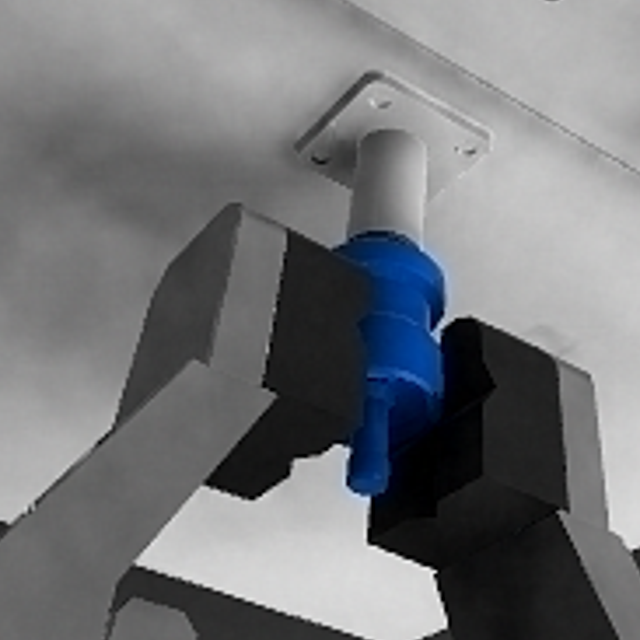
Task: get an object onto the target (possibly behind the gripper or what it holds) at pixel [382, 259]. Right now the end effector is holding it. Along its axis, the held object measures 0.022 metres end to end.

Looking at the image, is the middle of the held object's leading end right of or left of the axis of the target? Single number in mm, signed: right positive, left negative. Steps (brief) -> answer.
Leading end at (375, 282), target at (382, 259)
Gap along the axis ≈ 3.1 mm
Pushed straight on, it lands at (378, 258)
Its miss has a component of 3.9 px left
Scale that way ≈ 9.36 px/mm
Offset = 3.9 / 9.36 = 0.4 mm
Answer: -0.4
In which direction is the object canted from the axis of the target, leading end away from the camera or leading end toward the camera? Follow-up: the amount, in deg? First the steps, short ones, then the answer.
If it were straight, the object would be seen about 55° from end-on
It's seen about 51° from end-on
Its back end leans 55 - 51 = 4° toward the camera, so its leading end points away from the camera
Answer: away, 4 degrees
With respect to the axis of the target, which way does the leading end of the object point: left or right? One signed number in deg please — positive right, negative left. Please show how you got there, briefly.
Leading end at (375, 282)
20 mm back along its center line: (368, 463)
If it were straight, that would be at (356, 471)
The difference has a component of 10.8 px right
At about 11.24 px/mm, that's 10.8 / 11.24 = 1.0 mm
Its back end leans asin(1.0 / 20) = 3° that way, so its leading end points left
Answer: -3
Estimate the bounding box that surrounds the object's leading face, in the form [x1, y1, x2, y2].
[306, 235, 445, 326]
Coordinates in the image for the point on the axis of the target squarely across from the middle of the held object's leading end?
(379, 283)
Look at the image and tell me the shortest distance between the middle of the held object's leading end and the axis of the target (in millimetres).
0.4 mm
